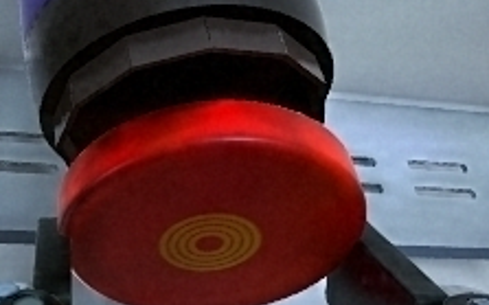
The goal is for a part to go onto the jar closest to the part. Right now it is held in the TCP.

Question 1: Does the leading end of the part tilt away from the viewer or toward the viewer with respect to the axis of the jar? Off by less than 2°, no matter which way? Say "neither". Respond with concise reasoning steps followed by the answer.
If it were straight, the part would be seen about 64° from end-on
It's seen about 53° from end-on
Its rear end leans 64 - 53 = 11° toward the viewer, so its leading end points away from the viewer
=> away
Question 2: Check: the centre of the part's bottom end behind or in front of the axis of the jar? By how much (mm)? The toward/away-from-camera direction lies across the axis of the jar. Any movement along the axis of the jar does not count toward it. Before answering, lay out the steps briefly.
Leading end at (201, 201), jar at (190, 136)
Gap along the axis ≈ 8.8 mm
Pushed straight on, it lands at (193, 167)
Its miss has a component of 31.6 px away from the viewer
Scale that way ≈ 2.3 px/mm
Offset = 31.6 / 2.3 = 13.7 mm
=> 13.7 mm behind
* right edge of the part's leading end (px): (354, 176)
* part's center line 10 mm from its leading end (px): (208, 239)
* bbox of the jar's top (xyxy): [59, 49, 327, 200]
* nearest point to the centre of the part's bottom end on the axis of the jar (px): (198, 171)
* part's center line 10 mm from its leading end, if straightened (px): (211, 243)
